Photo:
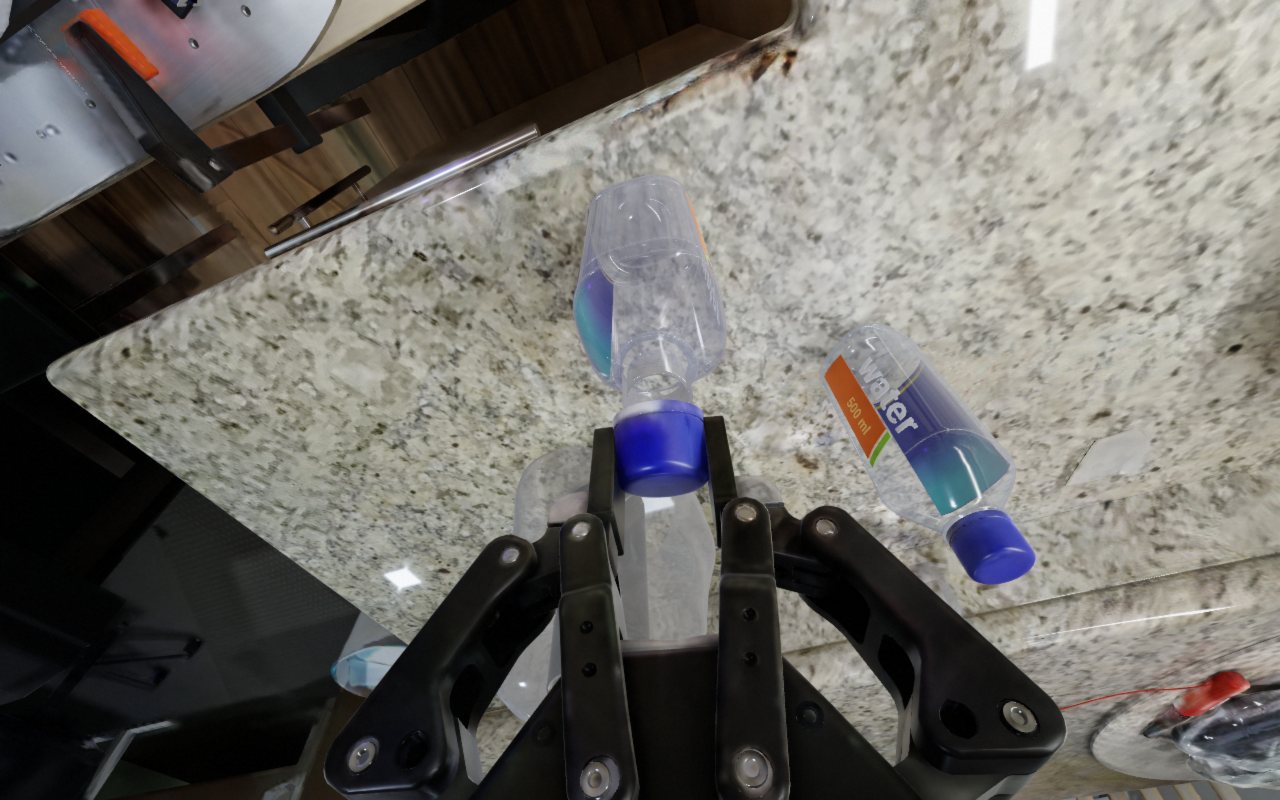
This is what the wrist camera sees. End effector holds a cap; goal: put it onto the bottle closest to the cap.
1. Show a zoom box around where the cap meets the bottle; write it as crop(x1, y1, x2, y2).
crop(550, 310, 770, 530)
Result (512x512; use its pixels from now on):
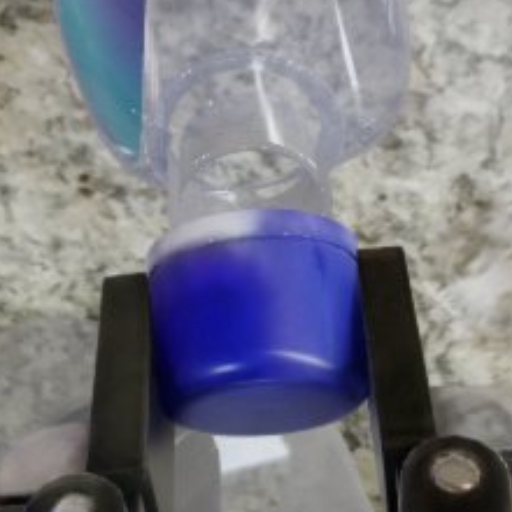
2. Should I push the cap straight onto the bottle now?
Not yet. Swing the cap's tail end 25° to the near side, pivoting on its leading end. Then slide it straight on.
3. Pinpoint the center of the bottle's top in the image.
[250, 209]
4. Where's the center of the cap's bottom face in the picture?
[251, 255]
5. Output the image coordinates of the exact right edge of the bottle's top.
[334, 202]
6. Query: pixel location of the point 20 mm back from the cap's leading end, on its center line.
[262, 388]
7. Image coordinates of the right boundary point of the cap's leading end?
[358, 246]
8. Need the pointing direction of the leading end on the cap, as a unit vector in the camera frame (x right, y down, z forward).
[-0.06, -0.89, 0.45]
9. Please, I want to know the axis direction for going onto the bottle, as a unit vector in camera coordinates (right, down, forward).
[-0.02, -0.61, 0.79]
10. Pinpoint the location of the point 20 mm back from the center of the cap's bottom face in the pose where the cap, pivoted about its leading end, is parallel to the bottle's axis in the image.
[259, 353]
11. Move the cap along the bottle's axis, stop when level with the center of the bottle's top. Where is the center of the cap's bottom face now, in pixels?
[247, 207]
